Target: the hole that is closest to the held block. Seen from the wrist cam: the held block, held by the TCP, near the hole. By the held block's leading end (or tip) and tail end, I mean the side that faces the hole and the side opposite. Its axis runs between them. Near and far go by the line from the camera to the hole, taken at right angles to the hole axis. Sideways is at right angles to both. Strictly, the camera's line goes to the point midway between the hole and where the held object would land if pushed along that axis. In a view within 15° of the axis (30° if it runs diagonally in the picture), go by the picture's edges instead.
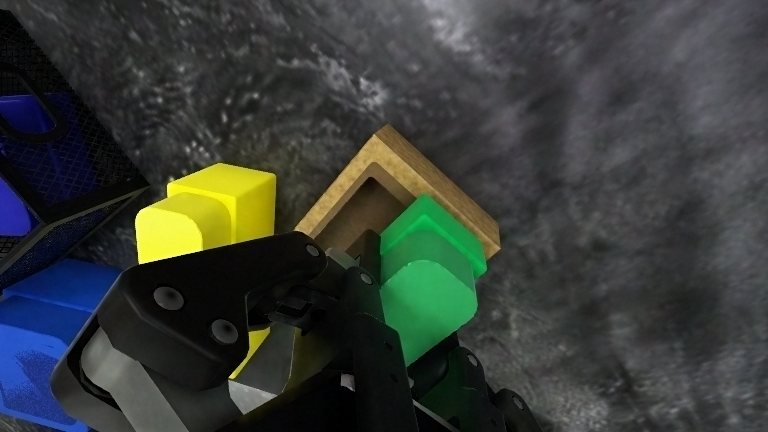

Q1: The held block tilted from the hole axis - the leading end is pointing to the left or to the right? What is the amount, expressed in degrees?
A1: left, 8°

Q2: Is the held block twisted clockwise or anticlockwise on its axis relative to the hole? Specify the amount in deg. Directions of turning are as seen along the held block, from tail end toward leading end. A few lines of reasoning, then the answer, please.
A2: Across its leading end, its midline runs from [369, 244] to [426, 290]
Matched to the hole, that would run from [368, 245] to [427, 290]
So it's rolled about 2° clockwise
So: clockwise, 2°

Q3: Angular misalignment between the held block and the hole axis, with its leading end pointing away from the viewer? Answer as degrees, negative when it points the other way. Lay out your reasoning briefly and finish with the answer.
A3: Leading end at [398, 268]
30 mm back along its center line: [392, 315]
If it were straight, that would be at [383, 308]
The difference has a component of 2.9 px away from the viewer
At about 2.43 px/mm, that's 2.9 / 2.43 = 1.2 mm
Its tail end leans asin(1.2 / 30) = 2° that way, so its leading end points toward the viewer
So: -2

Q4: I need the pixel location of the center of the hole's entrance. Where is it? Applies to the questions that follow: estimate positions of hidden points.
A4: [352, 256]

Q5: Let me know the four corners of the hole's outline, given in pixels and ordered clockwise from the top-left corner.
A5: [370, 174], [434, 232], [336, 326], [279, 277]

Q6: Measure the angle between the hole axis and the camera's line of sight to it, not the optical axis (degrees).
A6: 31°

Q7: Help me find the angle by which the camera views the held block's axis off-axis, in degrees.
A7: 33°

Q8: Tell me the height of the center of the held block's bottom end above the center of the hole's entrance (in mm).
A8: 3.9 mm

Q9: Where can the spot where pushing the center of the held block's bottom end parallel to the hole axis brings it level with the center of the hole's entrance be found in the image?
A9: [400, 264]
